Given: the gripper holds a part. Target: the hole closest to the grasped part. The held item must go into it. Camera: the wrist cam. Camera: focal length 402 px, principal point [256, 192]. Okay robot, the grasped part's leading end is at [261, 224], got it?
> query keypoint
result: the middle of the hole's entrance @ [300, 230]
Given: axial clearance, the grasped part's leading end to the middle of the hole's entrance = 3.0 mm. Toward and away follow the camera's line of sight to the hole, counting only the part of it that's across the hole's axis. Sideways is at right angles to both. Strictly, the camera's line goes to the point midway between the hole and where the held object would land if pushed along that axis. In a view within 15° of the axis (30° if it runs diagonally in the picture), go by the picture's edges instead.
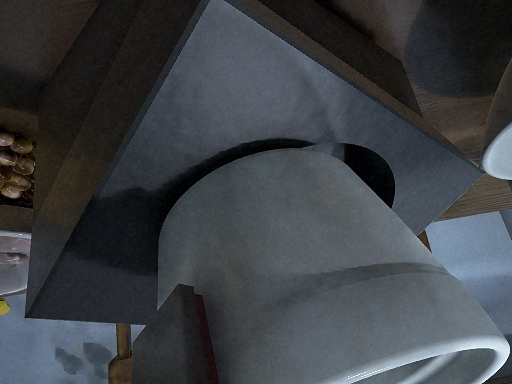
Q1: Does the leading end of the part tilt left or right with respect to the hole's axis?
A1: Right
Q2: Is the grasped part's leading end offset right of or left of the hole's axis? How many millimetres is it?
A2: Left, 11.5 mm
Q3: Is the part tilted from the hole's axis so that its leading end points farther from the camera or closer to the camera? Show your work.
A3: If it were straight, the part would be seen about 51° from end-on
It's seen about 54° from end-on
Its back end leans 54 - 51 = 3° farther from the camera, so its leading end points closer to the camera
Answer: Closer
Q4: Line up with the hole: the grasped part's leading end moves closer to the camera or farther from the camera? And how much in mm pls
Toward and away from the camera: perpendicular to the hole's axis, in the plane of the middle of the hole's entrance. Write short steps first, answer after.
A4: Leading end at [261, 224], hole at [300, 230]
Gap along the axis ≈ 3.0 mm
Pushed straight in, it lands at [259, 218]
Its miss has a component of 30.2 px closer to the camera
Scale that way ≈ 1.67 px/mm
Offset = 30.2 / 1.67 = 18.1 mm
Answer: Farther, 18.1 mm
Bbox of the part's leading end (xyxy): [159, 145, 354, 282]
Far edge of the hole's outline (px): [322, 278]
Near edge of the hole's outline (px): [268, 161]
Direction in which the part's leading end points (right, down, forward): [-0.29, -0.70, 0.65]
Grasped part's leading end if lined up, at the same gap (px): [303, 236]
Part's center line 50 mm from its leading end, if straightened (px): [325, 359]
